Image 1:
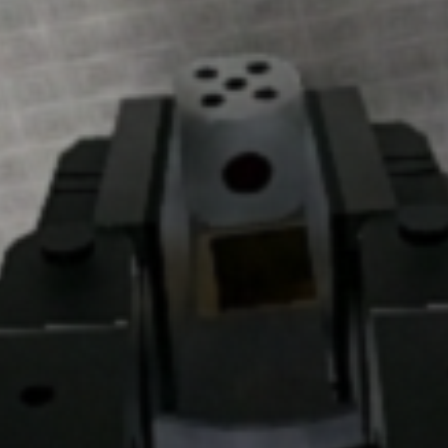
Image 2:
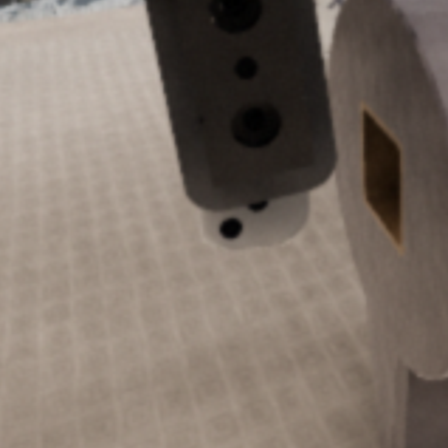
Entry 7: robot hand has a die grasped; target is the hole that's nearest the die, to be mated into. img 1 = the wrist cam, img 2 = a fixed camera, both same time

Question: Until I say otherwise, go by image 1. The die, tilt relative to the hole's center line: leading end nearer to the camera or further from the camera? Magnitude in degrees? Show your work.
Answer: If it were straight, the die would be seen about 59° from end-on
It's seen about 55° from end-on
Its back end leans 59 - 55 = 4° nearer to the camera, so its leading end points further from the camera
=> Further, 4°
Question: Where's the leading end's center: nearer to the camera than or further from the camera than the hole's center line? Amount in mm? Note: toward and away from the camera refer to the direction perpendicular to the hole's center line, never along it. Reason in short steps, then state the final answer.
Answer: Image 1: leading end at [242, 191], hole at [274, 265]
Image 2: leading end at [301, 177], hole at [381, 175]
Let g be the gap along the axis, d the offset away from image 1's camera, and s the offset to the right in image 1
s ≈ -2.7 mm
In image 1 it looks 10.1 mm out along the axis: 0.82 g + 0.57 d + 0.01 s = 10.1
In image 2 it looks -1.9 mm across the axis (down is positive): 0.91 d - 0.42 s = -1.9
Solving: g = 14.7 mm, d = -3.3 mm
=> Nearer, 3.3 mm
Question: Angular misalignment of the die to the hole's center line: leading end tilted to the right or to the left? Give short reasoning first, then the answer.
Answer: Leading end at [242, 191]
10 mm back along its center line: [238, 127]
If it were straight, that would be at [231, 125]
The difference has a component of 6.3 px to the right
At about 7.88 px/mm, that's 6.3 / 7.88 = 0.8 mm
Its back end leans asin(0.8 / 10) = 5° that way, so its leading end points to the left
=> Left
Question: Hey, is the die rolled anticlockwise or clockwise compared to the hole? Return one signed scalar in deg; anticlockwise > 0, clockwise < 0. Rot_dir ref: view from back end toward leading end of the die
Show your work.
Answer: Across its leading end, its midline runs from [180, 199] to [304, 184]
Matched to the hole, that would run from [180, 195] to [305, 188]
So it's rolled about 6° anticlockwise
=> 6
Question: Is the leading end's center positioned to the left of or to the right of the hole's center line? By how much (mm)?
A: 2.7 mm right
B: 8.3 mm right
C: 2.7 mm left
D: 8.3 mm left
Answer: C
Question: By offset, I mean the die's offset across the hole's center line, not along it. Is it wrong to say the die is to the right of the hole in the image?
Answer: Yes
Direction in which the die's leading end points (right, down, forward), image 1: [0.04, 0.90, 0.43]
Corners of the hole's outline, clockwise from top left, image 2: [362, 106], [400, 148], [401, 249], [364, 197]
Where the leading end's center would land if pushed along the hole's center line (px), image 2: [385, 162]
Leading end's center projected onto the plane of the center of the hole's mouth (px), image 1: [257, 281]
